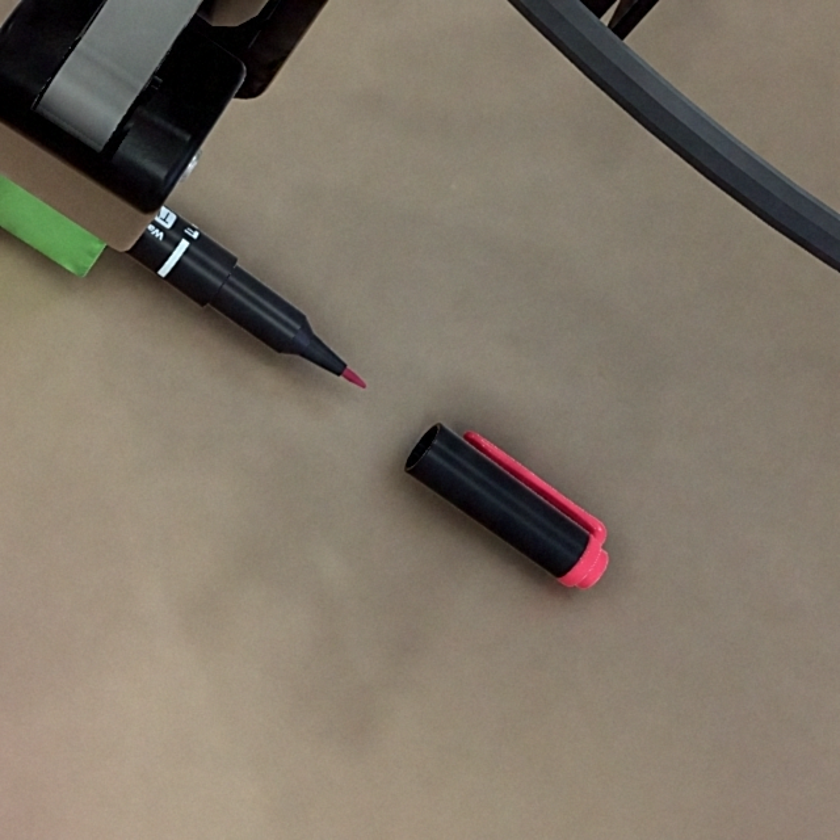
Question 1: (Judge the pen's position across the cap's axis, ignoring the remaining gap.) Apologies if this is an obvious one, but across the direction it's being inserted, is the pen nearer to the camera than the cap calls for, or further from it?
further
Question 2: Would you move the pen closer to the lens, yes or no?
Yes
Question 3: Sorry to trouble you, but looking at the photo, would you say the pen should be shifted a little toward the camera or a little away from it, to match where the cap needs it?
toward
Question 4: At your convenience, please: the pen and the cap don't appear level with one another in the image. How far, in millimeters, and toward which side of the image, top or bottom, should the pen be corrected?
Toward the bottom, 2.7 mm
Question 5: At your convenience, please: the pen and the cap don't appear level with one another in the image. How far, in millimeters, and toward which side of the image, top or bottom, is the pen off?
Toward the top, 2.7 mm
